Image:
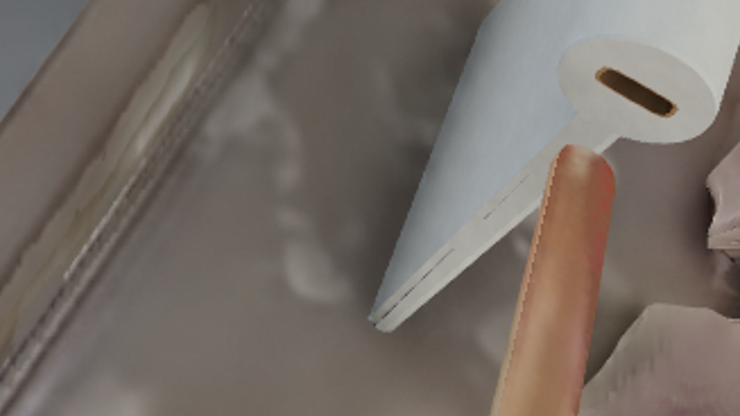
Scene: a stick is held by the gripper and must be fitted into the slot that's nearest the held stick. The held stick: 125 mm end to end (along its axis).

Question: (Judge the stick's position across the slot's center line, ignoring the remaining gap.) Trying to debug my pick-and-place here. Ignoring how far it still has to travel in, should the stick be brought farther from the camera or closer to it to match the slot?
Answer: Closer
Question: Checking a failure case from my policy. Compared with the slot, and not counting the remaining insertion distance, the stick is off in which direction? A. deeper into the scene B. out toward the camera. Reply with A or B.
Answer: A
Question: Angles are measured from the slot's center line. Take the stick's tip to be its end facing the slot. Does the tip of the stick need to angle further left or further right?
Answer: Further right
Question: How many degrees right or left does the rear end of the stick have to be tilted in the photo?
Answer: 5° left.
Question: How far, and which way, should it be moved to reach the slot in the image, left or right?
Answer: 2.5 mm right
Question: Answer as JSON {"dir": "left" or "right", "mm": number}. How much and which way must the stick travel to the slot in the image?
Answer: {"dir": "right", "mm": 2.5}
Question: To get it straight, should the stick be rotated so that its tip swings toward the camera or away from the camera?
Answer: Toward the camera
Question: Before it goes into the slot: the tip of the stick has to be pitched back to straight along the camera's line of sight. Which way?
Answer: Toward the lens
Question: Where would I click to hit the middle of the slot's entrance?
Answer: (636, 92)
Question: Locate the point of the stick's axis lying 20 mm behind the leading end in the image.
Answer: (561, 282)
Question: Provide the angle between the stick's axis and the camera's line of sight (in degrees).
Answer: 37
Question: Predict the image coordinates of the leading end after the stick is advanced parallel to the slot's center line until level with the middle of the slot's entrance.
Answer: (607, 100)
